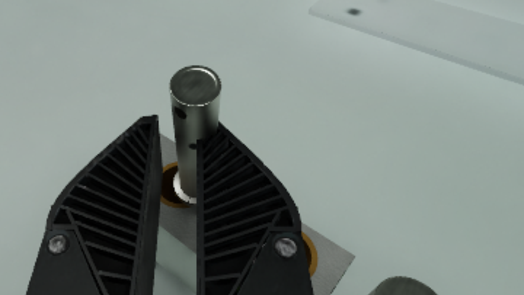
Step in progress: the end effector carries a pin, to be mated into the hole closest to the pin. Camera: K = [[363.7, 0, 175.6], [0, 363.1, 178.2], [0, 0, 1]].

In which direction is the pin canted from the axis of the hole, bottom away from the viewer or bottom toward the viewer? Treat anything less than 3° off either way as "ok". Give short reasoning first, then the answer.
If it were straight, the pin would be seen about 35° from end-on
It's seen about 24° from end-on
Its top leans 35 - 24 = 11° toward the viewer, so its bottom points away from the viewer
Answer: Away
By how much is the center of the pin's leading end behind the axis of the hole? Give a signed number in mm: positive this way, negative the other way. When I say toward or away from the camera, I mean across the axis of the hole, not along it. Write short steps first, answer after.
Bottom at (196, 185), hole at (181, 183)
Gap along the axis ≈ 3.6 mm
Pushed straight in, it lands at (196, 190)
Its miss has a component of 7.6 px toward the viewer
Scale that way ≈ 1.92 px/mm
Offset = 7.6 / 1.92 = 4.0 mm
Answer: -4.0
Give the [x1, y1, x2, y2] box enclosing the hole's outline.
[157, 165, 205, 203]
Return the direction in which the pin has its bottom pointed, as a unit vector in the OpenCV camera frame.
[0.06, 0.42, 0.90]
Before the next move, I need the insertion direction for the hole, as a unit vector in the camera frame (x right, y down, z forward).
[0.06, 0.59, 0.80]
